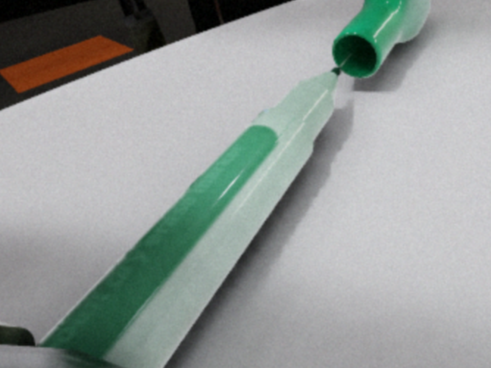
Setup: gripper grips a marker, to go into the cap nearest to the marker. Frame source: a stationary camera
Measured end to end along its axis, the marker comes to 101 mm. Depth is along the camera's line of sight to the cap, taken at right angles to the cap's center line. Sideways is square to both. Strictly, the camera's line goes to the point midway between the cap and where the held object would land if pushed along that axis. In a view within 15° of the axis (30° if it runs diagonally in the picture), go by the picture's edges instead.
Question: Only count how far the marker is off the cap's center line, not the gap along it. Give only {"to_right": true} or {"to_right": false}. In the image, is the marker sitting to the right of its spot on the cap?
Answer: {"to_right": false}
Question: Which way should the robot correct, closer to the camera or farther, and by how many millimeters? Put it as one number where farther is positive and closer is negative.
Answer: -2.6 mm
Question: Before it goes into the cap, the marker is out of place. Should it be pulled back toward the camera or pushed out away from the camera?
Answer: Pulled back
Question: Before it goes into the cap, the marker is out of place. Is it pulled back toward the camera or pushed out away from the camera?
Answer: Pushed out
